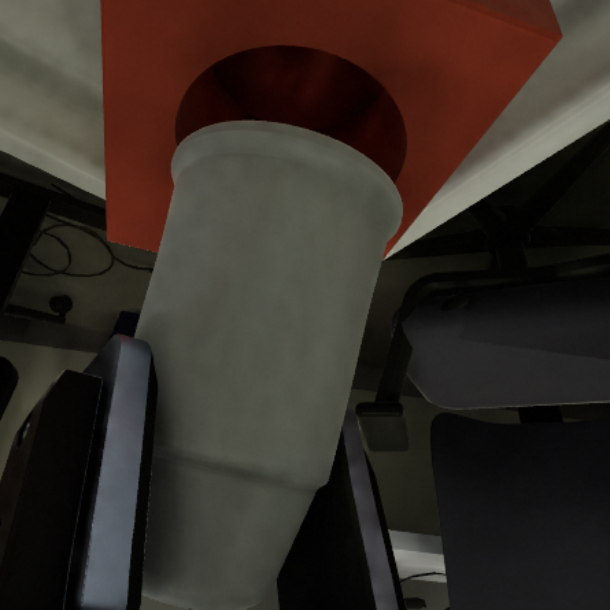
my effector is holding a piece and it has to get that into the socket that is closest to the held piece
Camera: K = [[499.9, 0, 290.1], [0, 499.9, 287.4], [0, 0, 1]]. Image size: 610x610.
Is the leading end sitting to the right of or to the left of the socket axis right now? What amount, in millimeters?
right, 0.5 mm
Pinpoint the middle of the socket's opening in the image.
[289, 153]
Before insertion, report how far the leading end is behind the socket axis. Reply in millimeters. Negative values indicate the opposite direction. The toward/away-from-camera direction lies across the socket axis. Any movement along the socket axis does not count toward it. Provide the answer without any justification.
2.2
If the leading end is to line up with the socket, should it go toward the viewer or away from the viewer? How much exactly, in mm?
toward, 2.2 mm
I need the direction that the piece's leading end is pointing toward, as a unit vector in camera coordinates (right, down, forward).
[0.22, -0.93, 0.30]
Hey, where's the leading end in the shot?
[287, 193]
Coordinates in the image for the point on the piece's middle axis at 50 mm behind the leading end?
[222, 444]
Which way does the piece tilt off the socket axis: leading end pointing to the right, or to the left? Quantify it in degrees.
right, 7°
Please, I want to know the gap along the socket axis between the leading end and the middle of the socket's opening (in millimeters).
9.3 mm
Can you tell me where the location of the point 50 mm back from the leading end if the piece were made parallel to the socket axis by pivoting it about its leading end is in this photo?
[258, 440]
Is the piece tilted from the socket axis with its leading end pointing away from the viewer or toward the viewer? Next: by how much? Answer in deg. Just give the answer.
toward, 15°
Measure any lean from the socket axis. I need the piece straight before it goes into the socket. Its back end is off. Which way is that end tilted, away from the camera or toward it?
Away from the camera.
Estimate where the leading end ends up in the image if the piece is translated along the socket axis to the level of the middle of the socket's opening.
[291, 161]
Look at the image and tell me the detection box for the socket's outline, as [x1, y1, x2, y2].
[175, 46, 407, 227]
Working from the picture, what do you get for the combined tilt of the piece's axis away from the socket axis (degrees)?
16°
